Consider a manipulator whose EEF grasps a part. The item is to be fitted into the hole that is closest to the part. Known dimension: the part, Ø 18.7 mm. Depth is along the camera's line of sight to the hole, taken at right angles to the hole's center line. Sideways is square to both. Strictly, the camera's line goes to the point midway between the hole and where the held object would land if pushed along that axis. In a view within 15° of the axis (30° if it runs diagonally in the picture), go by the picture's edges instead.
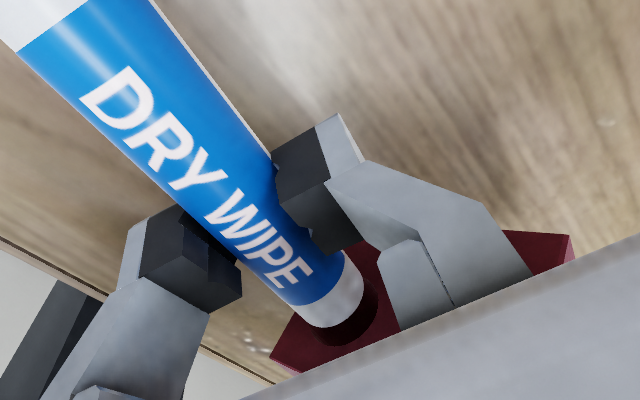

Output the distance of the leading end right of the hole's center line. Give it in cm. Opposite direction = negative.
0.0
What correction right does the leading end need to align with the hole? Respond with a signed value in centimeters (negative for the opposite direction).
0.0
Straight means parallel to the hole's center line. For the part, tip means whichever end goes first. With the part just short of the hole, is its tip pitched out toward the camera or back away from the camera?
Back away from the camera
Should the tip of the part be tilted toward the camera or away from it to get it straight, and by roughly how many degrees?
Toward the camera, 4°
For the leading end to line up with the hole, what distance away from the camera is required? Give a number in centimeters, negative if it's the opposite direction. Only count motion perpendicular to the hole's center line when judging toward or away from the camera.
0.0
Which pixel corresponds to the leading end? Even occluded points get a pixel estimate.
(331, 294)
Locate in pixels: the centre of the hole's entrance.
(342, 308)
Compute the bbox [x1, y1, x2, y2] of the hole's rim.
[309, 275, 378, 346]
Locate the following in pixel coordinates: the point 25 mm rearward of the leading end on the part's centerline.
(280, 238)
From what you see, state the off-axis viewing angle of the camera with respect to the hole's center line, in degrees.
42
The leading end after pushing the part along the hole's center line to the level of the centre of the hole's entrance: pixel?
(343, 307)
